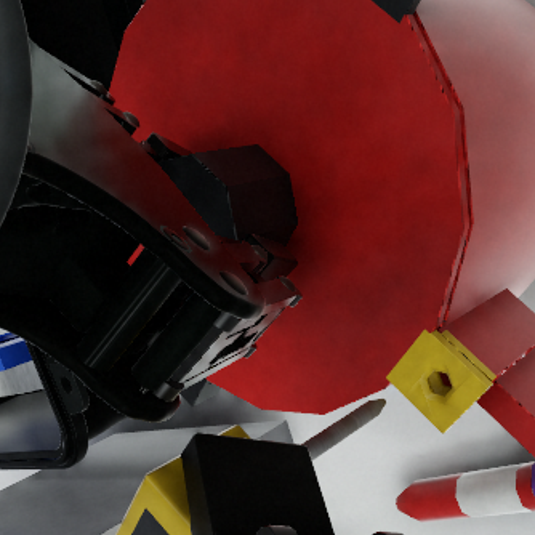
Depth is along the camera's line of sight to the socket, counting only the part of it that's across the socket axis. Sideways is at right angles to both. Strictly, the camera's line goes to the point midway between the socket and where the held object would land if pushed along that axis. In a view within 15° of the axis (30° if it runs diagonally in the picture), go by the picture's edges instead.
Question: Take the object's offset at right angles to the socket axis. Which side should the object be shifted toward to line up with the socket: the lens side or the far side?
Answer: the lens side

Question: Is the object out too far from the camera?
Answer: Yes

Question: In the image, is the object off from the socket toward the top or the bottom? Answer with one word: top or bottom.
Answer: top

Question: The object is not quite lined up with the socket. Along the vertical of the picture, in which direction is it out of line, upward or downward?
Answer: Upward
